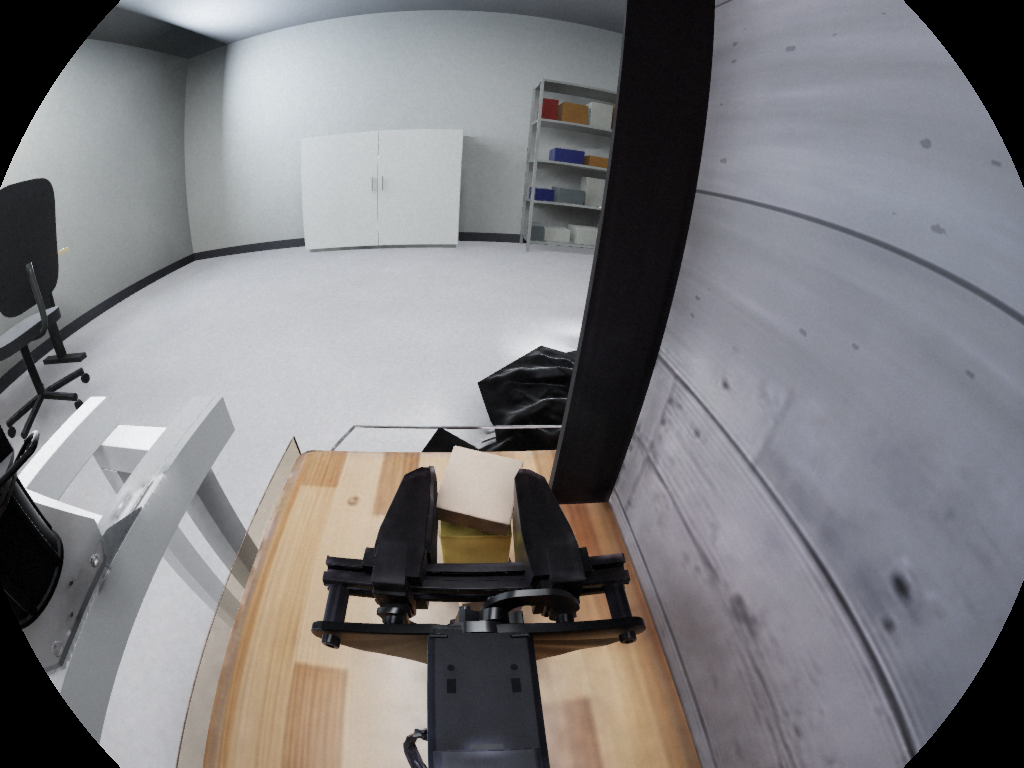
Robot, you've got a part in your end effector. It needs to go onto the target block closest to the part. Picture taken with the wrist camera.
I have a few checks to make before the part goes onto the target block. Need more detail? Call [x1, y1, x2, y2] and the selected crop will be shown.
[420, 410, 560, 550]
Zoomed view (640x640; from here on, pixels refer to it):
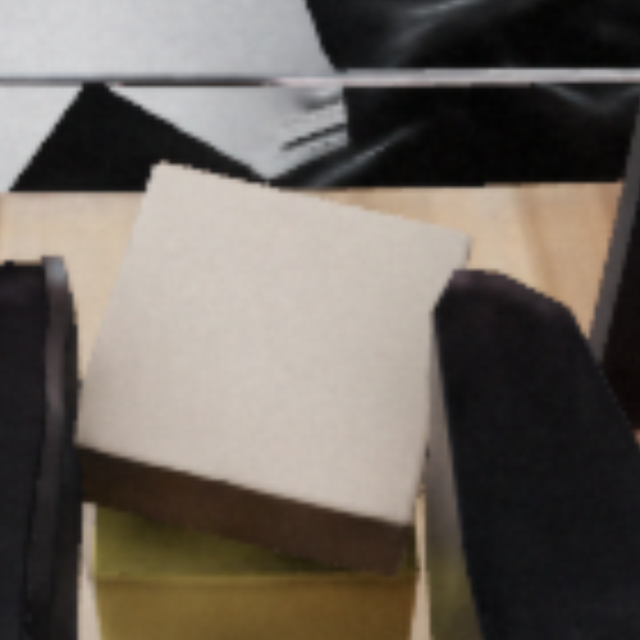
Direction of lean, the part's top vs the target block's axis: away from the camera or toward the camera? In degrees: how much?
Toward, 17 degrees
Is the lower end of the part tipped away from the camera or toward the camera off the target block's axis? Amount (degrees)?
Away, 17 degrees
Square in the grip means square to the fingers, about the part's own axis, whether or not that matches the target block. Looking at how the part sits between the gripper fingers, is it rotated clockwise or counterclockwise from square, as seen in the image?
Clockwise
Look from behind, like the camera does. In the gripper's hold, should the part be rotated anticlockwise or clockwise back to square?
It should be rotated anticlockwise by 14 degrees.
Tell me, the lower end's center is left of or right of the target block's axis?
Right
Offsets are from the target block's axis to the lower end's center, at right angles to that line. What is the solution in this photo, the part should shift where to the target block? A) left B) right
A
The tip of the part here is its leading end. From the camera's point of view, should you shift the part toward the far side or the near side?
The near side
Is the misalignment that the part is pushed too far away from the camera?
Yes
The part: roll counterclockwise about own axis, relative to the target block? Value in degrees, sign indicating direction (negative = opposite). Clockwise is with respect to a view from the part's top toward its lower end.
-15
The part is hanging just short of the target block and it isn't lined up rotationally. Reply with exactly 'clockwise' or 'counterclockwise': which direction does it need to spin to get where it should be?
counterclockwise
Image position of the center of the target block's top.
[252, 456]
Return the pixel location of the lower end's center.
[271, 401]
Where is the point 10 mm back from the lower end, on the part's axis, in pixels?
[274, 354]
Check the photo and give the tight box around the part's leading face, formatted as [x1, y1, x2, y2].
[72, 234, 456, 581]
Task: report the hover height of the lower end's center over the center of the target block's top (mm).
5.5 mm
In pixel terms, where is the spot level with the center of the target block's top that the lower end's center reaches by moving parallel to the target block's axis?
[270, 438]
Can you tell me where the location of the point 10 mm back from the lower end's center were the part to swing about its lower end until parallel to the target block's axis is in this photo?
[273, 327]
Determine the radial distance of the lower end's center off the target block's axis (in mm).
2.8 mm
